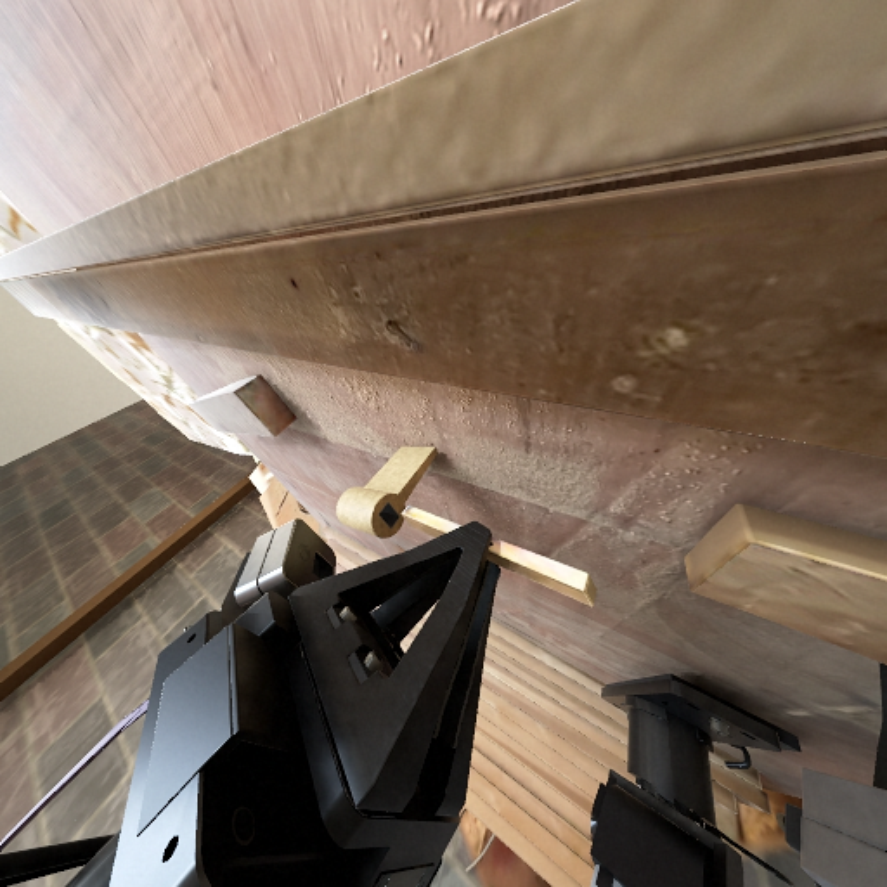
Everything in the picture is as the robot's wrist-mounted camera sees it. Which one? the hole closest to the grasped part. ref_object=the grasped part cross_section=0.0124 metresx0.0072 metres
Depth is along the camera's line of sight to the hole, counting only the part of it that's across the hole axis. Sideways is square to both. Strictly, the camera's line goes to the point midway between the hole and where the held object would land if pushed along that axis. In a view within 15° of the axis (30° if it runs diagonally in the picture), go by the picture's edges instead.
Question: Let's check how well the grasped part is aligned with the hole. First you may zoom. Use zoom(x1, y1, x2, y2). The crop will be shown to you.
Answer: zoom(350, 420, 530, 600)
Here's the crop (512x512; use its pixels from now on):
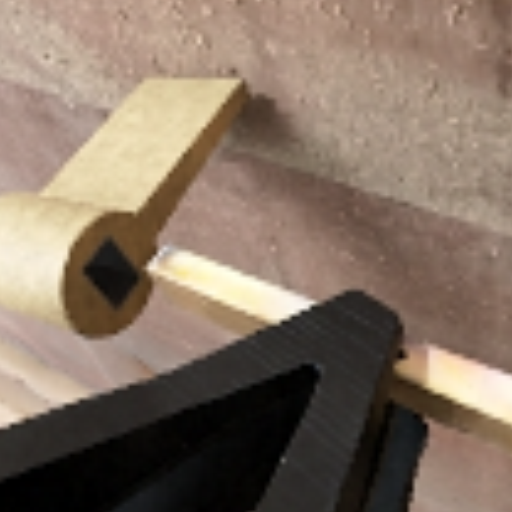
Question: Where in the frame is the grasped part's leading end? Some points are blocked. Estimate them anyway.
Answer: (165, 272)
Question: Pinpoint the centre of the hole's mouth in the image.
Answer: (113, 273)
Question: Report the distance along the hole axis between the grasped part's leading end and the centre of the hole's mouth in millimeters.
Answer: 14 mm
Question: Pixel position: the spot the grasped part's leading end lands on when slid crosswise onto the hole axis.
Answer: (156, 285)
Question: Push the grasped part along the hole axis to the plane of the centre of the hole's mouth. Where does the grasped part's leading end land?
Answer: (122, 261)
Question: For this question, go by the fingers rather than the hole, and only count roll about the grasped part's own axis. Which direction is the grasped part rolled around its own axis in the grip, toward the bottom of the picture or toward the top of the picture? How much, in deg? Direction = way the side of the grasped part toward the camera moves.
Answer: Hard to tell from this view: somewhere between 6 degrees up and 23 degrees down. A closer look or another angle would help.
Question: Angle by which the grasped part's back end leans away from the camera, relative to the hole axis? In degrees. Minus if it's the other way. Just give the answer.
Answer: -1
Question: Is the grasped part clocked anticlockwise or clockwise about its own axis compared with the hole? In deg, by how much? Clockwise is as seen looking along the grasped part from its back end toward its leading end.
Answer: Can't tell exactly from this view: somewhere between 16 degrees clockwise and 12 degrees anticlockwise. A closer look or another angle would help.
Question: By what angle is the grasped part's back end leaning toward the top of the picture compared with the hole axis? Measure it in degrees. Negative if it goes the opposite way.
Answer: -6
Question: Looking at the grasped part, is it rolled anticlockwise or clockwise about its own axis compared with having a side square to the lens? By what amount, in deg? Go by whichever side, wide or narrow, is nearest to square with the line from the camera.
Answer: Unclear from this view: probably between 30 degrees clockwise and 1 degree clockwise. I'd look again from closer, or from another side.
